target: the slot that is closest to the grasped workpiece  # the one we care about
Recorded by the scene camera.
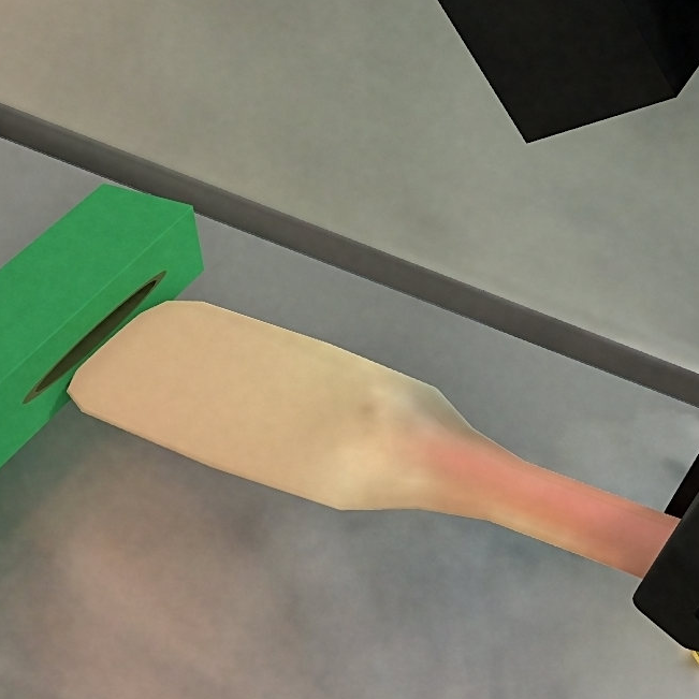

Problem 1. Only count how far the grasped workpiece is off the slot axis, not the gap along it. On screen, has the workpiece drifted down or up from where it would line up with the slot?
Down

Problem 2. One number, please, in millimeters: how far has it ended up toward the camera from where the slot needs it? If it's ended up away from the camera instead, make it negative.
-5 mm

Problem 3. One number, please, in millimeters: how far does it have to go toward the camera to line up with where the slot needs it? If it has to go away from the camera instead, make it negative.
+5 mm
